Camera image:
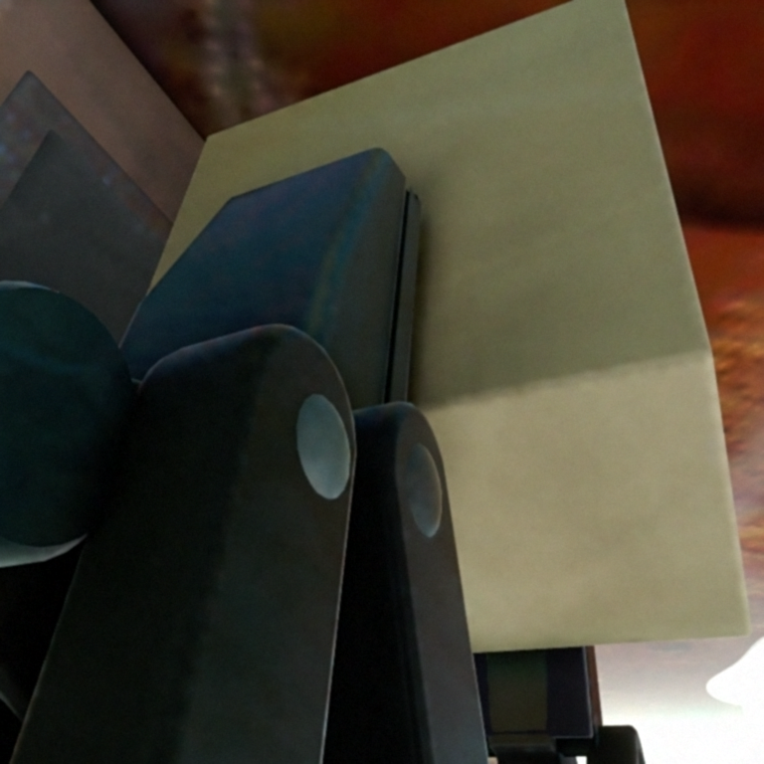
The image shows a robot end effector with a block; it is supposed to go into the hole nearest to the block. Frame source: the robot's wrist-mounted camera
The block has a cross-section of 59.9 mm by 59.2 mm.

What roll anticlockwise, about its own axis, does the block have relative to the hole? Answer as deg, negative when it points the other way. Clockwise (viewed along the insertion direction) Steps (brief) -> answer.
Across its leading end, its midline runs from [233, 588] to [301, 271]
Matched to the hole, that would run from [227, 583] to [305, 277]
So it's rolled about 3° anticlockwise
So: 3

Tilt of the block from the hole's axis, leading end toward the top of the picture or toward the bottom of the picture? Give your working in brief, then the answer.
Leading end at [273, 405]
50 mm back along its center line: [603, 336]
If it were straight, that would be at [585, 274]
The difference has a component of 63.6 px toward the bottom of the picture
At about 7.67 px/mm, that's 63.6 / 7.67 = 8.3 mm
Its rear end leans asin(8.3 / 50) = 10° that way, so its leading end points toward the top of the picture
So: up

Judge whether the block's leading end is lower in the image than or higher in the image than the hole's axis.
lower

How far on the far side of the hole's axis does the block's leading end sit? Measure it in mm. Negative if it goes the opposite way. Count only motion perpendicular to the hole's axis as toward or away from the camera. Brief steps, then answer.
Leading end at [273, 405], hole at [155, 405]
Gap along the axis ≈ 9.7 mm
Pushed straight in, it lands at [223, 425]
Its miss has a component of 53.4 px further from the camera
Scale that way ≈ 3.95 px/mm
Offset = 53.4 / 3.95 = 13.5 mm
So: 13.5
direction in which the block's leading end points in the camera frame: [-0.91, 0.19, 0.37]
